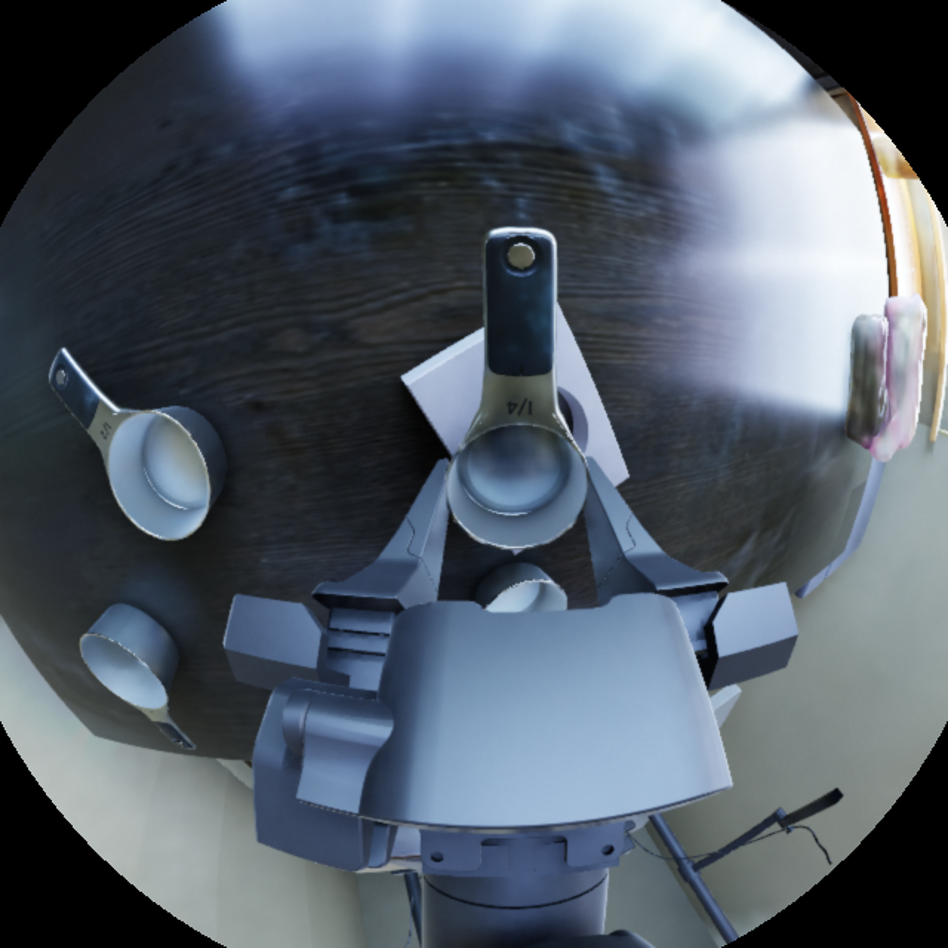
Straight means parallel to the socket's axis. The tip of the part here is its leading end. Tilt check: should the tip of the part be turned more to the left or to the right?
left
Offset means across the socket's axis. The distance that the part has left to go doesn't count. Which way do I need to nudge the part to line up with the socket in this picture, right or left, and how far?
Right, 18.6 mm
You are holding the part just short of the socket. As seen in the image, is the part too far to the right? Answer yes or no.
No
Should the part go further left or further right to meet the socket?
right
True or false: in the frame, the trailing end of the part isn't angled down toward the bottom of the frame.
False
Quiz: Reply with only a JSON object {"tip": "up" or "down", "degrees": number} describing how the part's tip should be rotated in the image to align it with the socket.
{"tip": "down", "degrees": 6.4}
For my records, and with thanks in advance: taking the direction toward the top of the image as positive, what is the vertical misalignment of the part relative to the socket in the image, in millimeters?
-7.0 mm
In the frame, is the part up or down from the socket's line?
It's down from the line in the frame.
